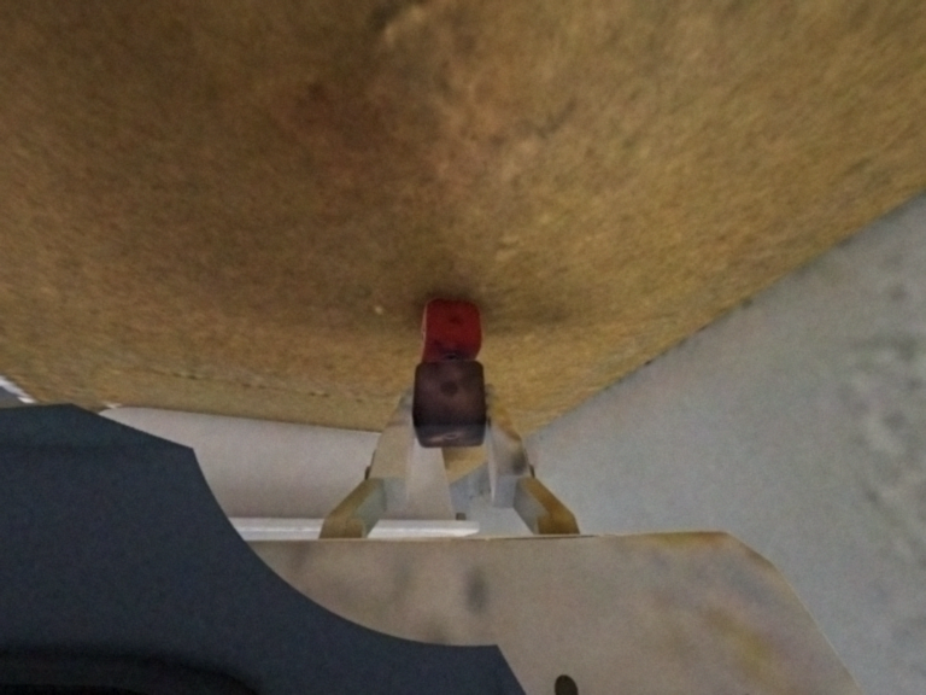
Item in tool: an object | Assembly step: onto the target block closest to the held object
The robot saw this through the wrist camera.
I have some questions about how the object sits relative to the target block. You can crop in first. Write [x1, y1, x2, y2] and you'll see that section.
[360, 310, 540, 490]
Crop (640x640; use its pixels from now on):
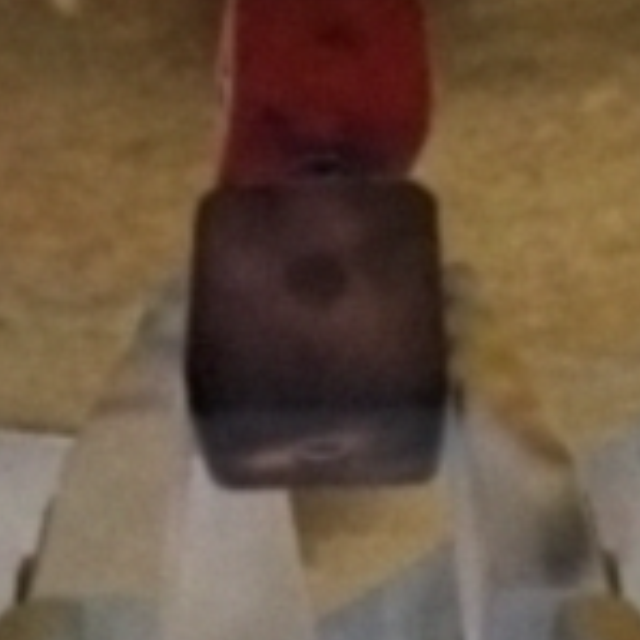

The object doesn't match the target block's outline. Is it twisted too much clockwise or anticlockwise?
anticlockwise

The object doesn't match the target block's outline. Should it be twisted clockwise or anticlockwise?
clockwise

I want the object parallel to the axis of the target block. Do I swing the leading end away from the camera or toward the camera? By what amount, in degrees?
Toward, 3 deg

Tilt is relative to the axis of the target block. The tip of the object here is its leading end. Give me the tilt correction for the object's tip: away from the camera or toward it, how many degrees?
Toward the camera, 3°

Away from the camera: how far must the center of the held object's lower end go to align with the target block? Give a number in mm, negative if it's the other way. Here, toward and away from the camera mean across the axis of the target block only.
5.4

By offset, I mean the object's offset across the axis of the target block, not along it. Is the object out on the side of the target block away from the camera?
No
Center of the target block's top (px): [319, 170]
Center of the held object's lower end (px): [320, 234]
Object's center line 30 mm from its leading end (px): [320, 414]
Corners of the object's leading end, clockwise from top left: [197, 176], [433, 170], [427, 285], [221, 290]
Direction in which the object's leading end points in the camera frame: [-0.02, -0.81, 0.58]

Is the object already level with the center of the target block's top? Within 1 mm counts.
No
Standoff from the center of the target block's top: 15.0 mm
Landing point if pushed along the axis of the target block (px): [318, 153]
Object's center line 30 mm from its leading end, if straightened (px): [324, 417]
